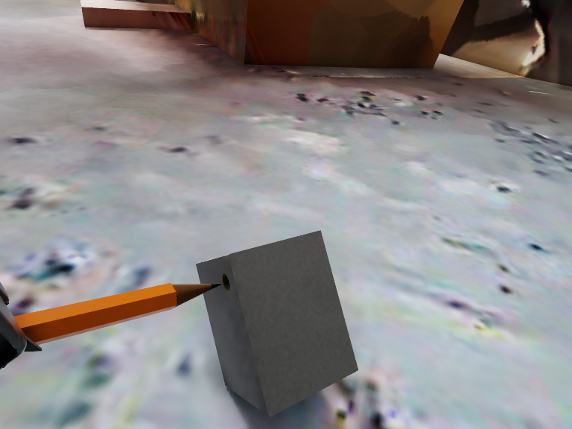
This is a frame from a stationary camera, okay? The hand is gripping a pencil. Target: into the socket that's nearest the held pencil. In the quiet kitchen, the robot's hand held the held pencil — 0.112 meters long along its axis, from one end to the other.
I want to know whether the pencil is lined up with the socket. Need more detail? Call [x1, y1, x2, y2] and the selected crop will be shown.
[140, 240, 270, 370]
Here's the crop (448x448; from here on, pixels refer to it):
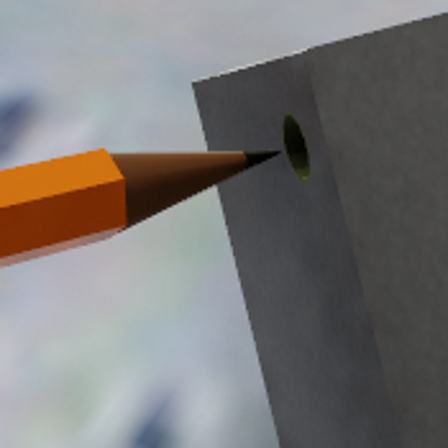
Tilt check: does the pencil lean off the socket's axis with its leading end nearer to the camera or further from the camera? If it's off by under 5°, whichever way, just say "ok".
further
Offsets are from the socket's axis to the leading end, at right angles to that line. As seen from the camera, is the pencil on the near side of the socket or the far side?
far
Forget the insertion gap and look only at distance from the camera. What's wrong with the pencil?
Too far from the camera.
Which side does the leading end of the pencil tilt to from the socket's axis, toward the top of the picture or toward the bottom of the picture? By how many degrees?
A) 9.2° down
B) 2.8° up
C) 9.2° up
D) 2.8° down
D
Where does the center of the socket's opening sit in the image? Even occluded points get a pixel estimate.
[295, 147]
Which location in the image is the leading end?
[279, 152]
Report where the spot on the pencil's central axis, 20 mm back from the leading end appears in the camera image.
[72, 201]
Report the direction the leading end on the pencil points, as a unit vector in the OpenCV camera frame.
[0.73, -0.07, 0.68]
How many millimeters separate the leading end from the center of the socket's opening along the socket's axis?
0.1 mm
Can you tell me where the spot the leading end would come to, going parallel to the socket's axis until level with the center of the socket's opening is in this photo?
[281, 151]
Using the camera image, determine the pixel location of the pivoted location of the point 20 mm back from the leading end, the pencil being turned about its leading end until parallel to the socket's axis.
[59, 218]
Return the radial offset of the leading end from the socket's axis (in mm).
4.6 mm
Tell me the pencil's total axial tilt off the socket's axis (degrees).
14.5°
